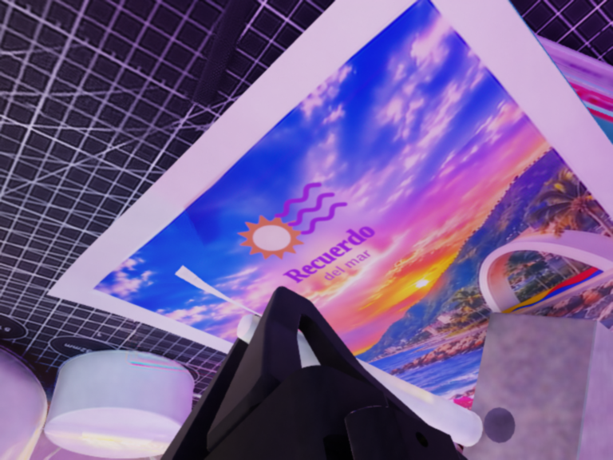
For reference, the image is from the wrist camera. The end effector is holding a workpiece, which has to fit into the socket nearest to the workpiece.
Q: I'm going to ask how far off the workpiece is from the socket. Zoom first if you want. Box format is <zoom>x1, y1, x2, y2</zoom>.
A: <zoom>370, 270, 560, 460</zoom>
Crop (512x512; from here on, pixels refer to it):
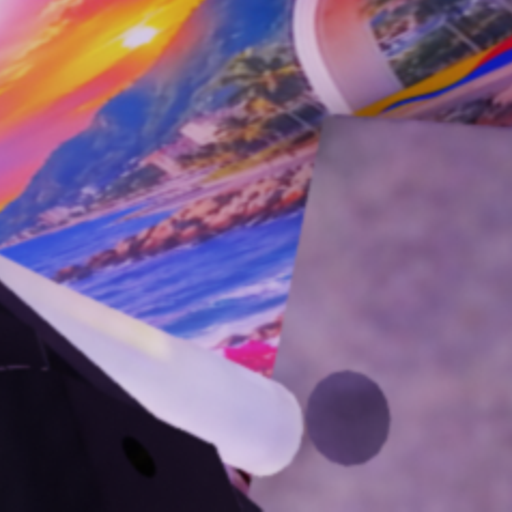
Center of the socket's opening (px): [347, 417]
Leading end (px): [269, 430]
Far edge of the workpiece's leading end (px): [234, 416]
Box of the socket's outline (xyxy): [306, 371, 389, 465]
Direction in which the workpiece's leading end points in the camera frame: [0.77, 0.46, 0.44]
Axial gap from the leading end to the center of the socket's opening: 22.4 mm
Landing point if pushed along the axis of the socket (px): [344, 459]
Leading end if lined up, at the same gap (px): [273, 385]
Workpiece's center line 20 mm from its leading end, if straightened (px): [194, 401]
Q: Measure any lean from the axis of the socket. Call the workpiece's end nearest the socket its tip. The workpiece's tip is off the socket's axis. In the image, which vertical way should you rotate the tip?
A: Up
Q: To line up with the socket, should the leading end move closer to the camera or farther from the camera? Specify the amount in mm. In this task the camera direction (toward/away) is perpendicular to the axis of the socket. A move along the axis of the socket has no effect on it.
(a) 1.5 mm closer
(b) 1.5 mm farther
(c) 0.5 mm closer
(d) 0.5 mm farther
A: b
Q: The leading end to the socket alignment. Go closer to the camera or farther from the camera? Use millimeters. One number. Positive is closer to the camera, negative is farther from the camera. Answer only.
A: -1.5
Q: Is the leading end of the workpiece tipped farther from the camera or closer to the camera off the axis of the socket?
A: Closer
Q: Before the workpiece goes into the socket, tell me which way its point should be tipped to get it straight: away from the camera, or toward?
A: Away
